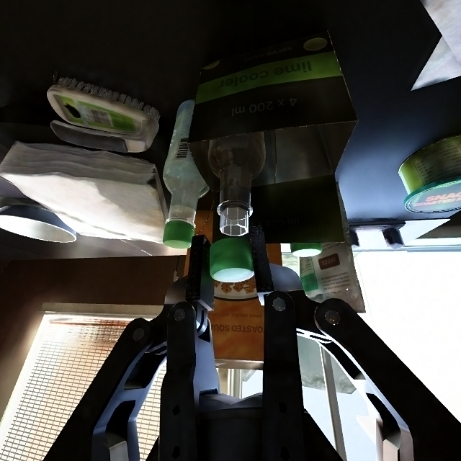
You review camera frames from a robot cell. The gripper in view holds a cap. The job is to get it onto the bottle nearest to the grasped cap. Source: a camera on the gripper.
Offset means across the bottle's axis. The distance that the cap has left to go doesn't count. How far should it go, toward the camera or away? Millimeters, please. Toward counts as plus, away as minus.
-12.9 mm
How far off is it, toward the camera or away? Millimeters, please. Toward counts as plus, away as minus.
+12.9 mm
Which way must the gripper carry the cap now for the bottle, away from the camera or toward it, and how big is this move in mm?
Away from the camera, 12.9 mm.
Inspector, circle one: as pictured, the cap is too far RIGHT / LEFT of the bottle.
Left
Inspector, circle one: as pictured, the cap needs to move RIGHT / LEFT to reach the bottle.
Right
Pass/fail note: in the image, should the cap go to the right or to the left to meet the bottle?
To the right
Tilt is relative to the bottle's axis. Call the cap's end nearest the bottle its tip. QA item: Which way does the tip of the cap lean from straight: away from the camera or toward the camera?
The tip leans 10° away from the camera.
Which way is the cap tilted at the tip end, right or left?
Left
